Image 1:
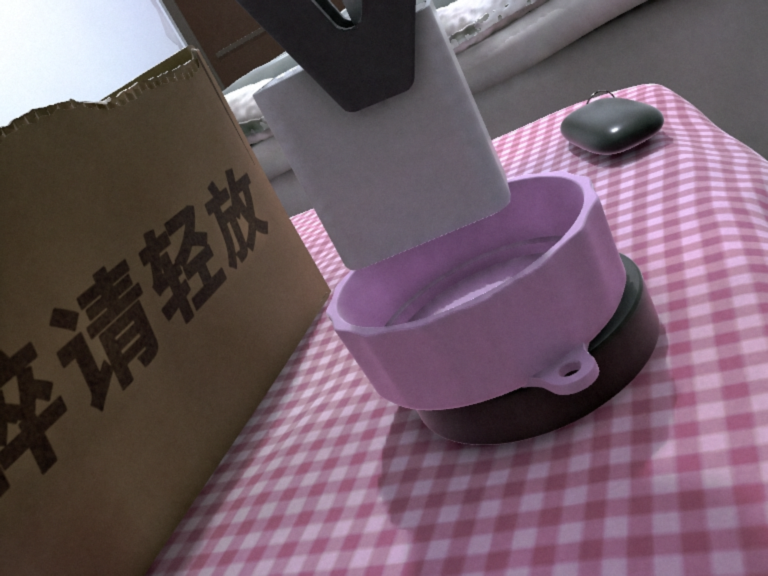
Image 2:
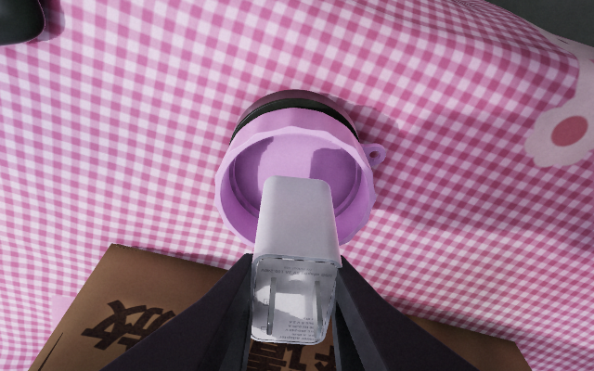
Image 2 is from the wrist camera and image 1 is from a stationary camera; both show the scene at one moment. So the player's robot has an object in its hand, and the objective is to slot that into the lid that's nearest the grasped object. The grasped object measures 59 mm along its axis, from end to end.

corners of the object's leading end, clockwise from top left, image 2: (264, 172), (332, 179), (316, 255), (258, 250)
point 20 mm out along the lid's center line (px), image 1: (417, 172)
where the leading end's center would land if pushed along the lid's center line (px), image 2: (293, 206)
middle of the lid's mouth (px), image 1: (454, 246)
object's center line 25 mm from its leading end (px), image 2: (292, 260)
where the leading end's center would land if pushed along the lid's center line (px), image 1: (442, 251)

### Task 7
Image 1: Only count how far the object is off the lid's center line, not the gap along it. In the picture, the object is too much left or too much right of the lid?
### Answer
Too much left

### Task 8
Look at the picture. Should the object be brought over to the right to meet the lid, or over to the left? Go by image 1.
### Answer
right
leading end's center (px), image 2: (292, 217)
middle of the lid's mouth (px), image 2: (294, 200)

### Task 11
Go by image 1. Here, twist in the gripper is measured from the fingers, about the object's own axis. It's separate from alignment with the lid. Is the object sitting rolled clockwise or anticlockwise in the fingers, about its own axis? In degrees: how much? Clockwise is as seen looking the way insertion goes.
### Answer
6° clockwise
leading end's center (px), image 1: (428, 223)
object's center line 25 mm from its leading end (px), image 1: (382, 126)
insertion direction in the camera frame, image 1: [0.45, 0.82, 0.35]
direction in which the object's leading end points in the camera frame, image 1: [0.44, 0.82, 0.36]
